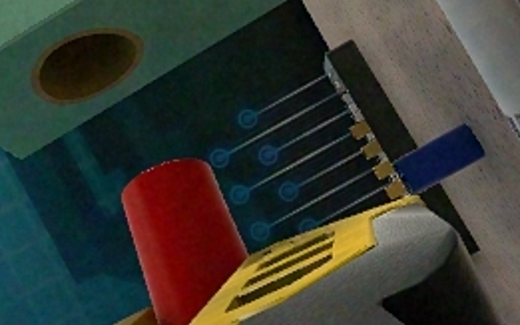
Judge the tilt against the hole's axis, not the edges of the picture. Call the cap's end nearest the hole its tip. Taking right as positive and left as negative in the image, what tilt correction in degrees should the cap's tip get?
-4°
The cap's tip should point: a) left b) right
a
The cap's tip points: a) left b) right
b
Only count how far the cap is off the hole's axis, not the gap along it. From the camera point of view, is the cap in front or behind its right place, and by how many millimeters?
Behind, 9 mm
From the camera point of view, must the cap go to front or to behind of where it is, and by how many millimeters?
To front, 9 mm
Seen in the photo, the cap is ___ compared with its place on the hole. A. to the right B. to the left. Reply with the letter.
A
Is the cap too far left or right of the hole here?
right
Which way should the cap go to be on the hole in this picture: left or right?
left
